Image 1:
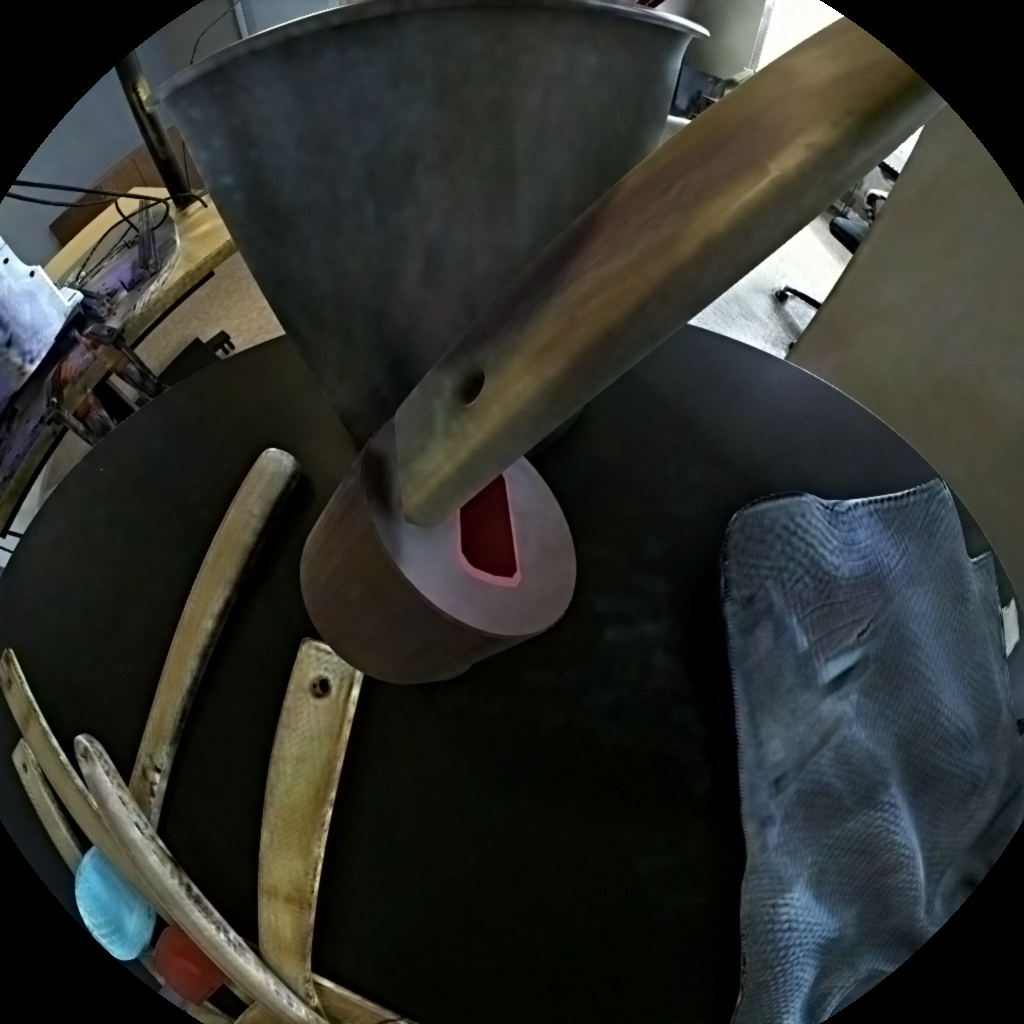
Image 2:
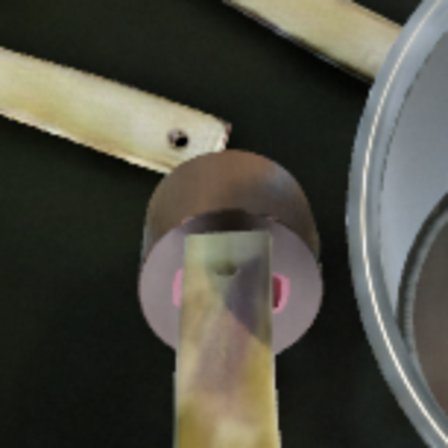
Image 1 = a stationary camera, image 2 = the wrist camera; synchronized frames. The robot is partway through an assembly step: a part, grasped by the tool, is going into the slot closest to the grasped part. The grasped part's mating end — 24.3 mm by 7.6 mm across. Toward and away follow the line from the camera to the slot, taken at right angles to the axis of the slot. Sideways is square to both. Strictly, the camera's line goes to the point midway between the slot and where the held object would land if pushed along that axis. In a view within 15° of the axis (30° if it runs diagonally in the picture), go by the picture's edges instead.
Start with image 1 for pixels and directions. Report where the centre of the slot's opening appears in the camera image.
[485, 509]

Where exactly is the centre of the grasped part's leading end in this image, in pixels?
[410, 469]

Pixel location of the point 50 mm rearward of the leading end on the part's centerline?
[645, 230]

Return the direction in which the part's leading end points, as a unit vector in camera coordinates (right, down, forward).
[-0.64, 0.50, 0.58]

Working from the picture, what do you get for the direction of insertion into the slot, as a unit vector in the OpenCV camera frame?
[-0.64, 0.50, 0.58]

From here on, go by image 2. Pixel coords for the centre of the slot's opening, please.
[230, 291]

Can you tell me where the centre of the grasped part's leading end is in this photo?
[228, 239]

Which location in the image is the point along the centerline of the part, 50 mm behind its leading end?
[230, 346]

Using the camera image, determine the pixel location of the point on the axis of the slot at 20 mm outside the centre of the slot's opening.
[232, 331]

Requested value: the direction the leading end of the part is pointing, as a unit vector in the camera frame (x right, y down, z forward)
[-0.03, -0.51, 0.86]

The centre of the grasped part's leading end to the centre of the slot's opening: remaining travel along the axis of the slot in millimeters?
5.2 mm

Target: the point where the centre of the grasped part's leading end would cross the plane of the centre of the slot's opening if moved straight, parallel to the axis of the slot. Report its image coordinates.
[228, 230]

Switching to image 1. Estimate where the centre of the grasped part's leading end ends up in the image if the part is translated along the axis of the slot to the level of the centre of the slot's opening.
[396, 486]

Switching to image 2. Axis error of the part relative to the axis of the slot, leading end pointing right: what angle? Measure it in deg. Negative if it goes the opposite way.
0

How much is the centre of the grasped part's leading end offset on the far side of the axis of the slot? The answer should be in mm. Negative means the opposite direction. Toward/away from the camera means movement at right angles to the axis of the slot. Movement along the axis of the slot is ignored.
-20.2

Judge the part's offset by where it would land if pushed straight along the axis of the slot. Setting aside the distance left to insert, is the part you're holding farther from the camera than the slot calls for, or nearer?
Nearer

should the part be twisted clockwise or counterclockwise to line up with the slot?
clockwise

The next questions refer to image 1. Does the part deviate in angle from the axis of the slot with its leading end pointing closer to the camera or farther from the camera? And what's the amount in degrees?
0°
